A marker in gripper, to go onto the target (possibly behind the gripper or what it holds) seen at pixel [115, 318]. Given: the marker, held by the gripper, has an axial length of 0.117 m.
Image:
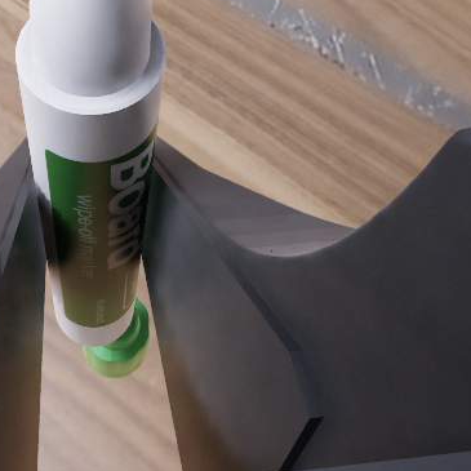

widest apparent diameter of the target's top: 49 px
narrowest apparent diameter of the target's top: 45 px
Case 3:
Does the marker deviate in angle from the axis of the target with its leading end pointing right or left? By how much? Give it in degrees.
0.7° left
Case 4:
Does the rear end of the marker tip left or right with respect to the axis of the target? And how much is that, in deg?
0.7° right
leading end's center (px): x=94, y=304
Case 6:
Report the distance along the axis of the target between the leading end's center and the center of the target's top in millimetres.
Hard to tell from nearly end-on: roughly 0 to 19 mm. A side view would help.
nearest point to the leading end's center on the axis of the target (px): x=116, y=303
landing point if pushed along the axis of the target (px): x=95, y=319
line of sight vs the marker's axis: 17.5°
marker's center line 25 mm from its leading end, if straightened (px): x=92, y=272
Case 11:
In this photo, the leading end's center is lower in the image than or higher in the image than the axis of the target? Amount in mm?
0 mm
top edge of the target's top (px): x=116, y=293
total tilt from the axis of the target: 4.6°
